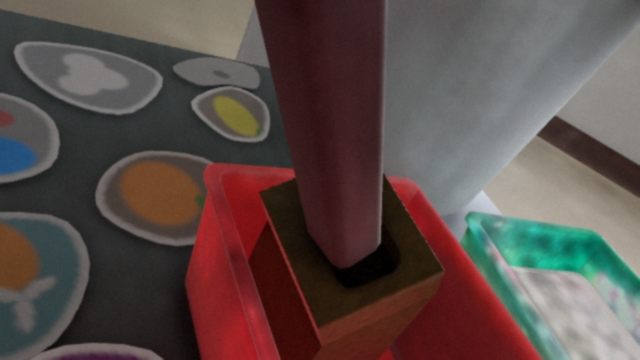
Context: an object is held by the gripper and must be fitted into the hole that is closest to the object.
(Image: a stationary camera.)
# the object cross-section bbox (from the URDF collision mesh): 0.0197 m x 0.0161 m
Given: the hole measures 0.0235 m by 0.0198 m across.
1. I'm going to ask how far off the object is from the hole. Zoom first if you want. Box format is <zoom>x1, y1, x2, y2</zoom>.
<zoom>220, 60, 510, 350</zoom>
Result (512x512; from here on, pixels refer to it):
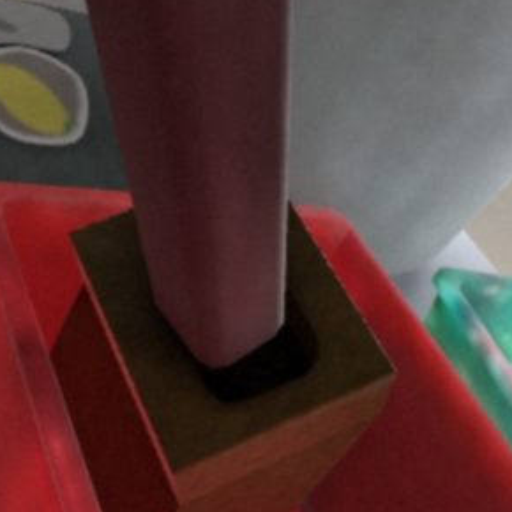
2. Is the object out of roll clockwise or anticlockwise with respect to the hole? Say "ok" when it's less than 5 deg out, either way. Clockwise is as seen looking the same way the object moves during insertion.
Anticlockwise
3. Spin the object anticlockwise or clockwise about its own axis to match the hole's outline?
Clockwise
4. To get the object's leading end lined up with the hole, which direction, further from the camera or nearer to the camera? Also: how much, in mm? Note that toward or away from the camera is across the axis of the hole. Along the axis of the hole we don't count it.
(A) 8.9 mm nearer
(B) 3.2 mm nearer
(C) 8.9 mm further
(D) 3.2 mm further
B
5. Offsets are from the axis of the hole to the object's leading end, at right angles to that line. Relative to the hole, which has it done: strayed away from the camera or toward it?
away
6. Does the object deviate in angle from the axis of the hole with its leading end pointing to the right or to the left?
Right
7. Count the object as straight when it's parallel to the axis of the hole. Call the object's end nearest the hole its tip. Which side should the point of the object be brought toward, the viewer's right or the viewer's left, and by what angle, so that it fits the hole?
The viewer's left, 2°
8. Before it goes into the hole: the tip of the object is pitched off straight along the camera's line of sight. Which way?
Toward the lens
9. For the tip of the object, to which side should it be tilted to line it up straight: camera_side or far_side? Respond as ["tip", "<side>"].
["tip", "far_side"]
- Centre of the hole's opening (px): (242, 324)
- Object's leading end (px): (216, 305)
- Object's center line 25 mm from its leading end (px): (207, 221)
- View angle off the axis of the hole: 25 deg
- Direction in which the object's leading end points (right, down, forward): [0.09, 0.57, 0.82]
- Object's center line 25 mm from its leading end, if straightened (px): (213, 225)
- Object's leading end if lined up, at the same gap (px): (242, 323)
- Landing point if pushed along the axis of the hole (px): (217, 307)
